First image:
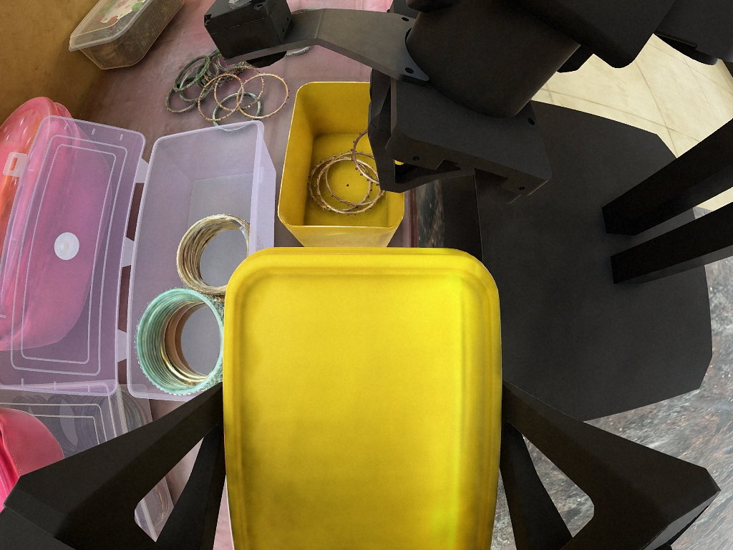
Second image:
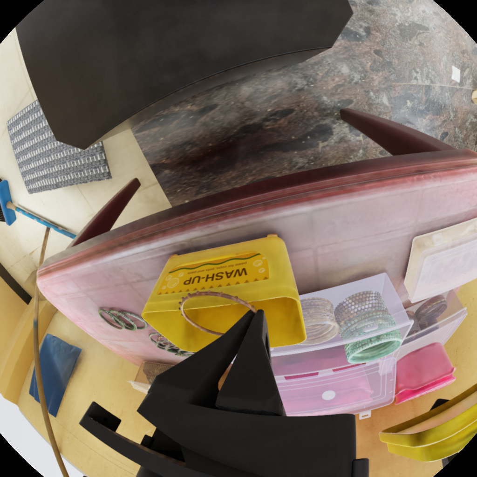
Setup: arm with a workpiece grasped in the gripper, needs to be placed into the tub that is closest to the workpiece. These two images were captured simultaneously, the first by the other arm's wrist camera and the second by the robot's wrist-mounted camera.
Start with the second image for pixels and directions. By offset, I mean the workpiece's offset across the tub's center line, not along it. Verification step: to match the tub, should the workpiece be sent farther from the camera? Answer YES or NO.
YES
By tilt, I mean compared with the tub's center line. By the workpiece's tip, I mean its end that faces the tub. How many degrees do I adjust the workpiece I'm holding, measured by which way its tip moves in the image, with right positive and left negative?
-5.9°
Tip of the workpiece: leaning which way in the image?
Right
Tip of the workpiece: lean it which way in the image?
Left
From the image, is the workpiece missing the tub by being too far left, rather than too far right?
Yes
